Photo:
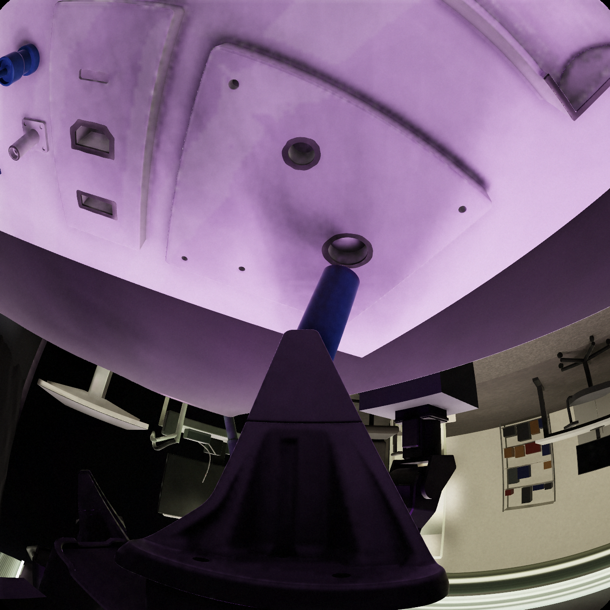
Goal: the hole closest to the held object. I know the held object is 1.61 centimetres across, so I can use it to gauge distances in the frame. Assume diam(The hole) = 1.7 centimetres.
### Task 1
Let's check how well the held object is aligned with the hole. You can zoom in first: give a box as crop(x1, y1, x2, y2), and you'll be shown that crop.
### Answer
crop(280, 220, 430, 370)
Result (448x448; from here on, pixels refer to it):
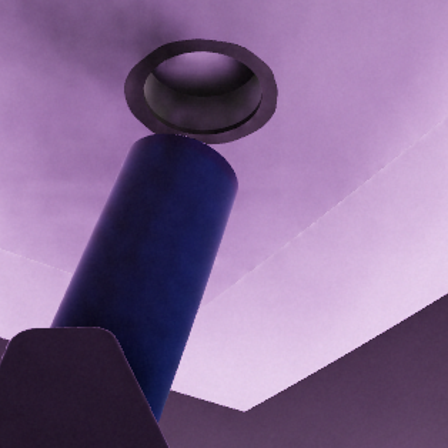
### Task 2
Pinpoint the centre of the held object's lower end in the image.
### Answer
[182, 172]
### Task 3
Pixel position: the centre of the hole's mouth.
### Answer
[202, 95]
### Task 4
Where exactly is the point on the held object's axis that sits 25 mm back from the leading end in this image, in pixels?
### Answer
[123, 322]
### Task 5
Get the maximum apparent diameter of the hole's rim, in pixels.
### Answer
118 px
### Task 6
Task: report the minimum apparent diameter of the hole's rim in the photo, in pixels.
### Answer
82 px
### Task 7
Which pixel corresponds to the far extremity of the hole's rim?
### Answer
[201, 135]
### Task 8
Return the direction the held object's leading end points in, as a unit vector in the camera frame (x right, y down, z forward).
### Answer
[0.35, -0.78, 0.52]
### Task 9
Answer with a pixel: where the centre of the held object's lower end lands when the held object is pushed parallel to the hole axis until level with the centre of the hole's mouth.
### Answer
[184, 107]
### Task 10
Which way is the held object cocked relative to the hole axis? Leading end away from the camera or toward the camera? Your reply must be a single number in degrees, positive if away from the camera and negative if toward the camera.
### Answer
2
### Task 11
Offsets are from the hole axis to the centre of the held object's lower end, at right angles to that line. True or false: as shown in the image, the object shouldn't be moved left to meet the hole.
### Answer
True
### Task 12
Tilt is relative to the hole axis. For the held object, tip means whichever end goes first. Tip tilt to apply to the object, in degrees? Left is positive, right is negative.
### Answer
+15°
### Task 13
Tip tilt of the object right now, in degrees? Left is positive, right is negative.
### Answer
-15°
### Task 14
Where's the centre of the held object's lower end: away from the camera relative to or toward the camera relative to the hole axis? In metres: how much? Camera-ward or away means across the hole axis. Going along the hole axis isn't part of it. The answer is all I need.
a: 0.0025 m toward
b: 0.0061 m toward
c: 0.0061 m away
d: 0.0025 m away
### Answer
d
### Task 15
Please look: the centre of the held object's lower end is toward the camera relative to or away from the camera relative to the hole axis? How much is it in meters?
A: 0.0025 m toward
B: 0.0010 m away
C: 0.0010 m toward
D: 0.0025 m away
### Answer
D
